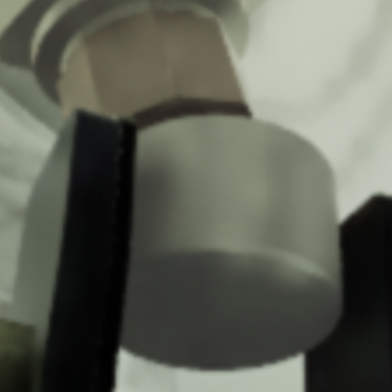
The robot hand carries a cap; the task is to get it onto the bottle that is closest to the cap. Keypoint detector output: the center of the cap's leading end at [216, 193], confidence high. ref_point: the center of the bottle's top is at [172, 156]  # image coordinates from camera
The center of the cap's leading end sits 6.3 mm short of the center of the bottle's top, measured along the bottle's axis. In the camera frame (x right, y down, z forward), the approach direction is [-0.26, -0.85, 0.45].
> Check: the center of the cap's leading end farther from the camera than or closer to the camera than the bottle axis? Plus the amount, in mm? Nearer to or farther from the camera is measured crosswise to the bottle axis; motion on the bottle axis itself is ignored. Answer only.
1 mm farther
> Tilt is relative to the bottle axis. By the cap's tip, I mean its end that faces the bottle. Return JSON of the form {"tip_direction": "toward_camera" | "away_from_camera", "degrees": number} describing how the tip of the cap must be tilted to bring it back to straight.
{"tip_direction": "toward_camera", "degrees": 8}
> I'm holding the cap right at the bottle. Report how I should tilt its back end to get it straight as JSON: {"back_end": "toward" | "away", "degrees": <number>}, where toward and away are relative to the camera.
{"back_end": "away", "degrees": 8}
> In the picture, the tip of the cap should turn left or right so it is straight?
left
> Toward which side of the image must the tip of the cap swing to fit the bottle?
Left
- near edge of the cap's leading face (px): [200, 115]
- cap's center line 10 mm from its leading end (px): [216, 260]
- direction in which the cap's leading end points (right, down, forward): [-0.01, -0.83, 0.56]
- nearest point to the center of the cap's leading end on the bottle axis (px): [183, 198]
